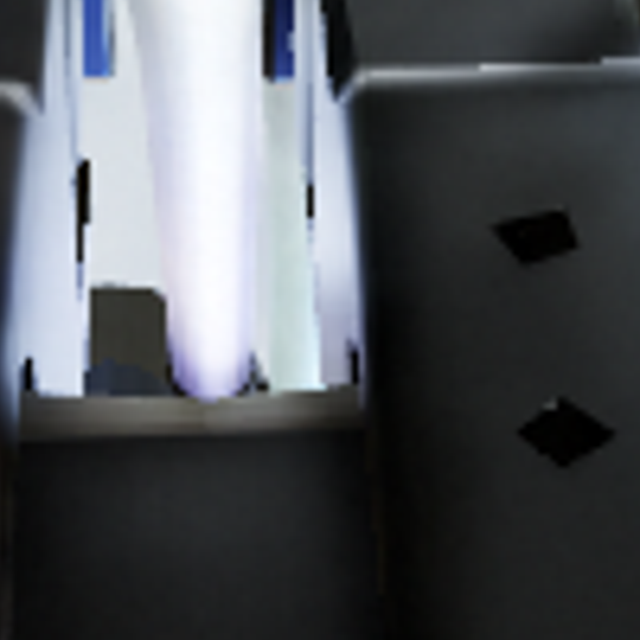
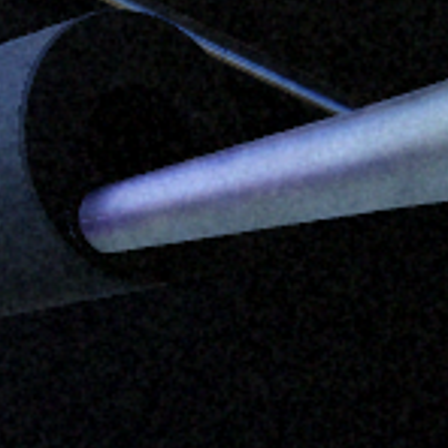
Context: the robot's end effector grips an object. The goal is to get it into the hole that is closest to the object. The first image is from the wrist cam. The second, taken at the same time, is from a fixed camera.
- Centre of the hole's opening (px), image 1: (105, 429)
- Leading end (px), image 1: (212, 374)
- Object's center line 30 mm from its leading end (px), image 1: (203, 89)
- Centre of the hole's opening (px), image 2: (139, 146)
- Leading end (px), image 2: (97, 220)
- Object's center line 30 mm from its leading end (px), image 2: (380, 157)
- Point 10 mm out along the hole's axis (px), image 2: (221, 123)
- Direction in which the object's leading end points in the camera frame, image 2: [-0.58, 0.13, 0.81]
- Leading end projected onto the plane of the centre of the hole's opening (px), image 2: (94, 220)
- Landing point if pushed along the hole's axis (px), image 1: (212, 378)
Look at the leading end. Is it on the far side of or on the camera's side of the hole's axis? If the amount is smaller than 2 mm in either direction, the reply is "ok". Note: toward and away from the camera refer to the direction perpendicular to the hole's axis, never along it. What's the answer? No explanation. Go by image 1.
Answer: Far side
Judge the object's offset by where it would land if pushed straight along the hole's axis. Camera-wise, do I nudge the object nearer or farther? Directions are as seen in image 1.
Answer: nearer
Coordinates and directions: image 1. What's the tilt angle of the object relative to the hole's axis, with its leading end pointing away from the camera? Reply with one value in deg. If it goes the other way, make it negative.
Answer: -1
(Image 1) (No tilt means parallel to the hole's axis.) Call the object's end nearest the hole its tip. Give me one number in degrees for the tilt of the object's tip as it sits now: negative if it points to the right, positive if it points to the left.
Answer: -2°
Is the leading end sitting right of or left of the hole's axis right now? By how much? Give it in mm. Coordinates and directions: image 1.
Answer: Right, 6.7 mm
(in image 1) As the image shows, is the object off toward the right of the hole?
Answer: Yes
